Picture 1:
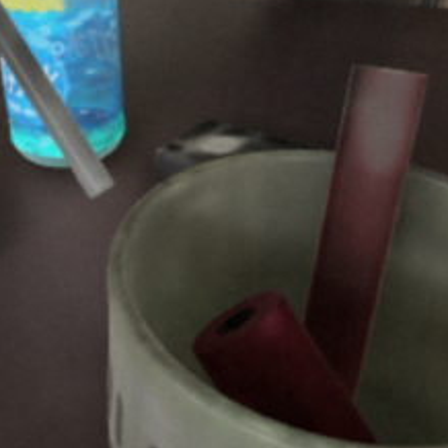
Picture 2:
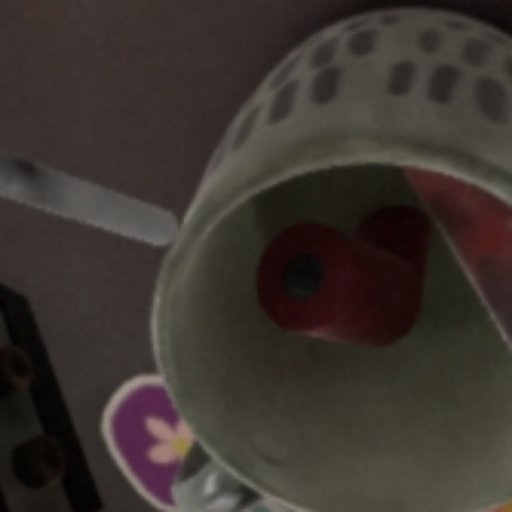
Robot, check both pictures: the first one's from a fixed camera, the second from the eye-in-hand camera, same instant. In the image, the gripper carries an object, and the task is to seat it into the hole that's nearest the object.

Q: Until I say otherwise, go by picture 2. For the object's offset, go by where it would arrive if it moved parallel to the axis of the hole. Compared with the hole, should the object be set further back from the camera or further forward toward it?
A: Further forward
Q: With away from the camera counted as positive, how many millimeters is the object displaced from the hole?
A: 9.6 mm
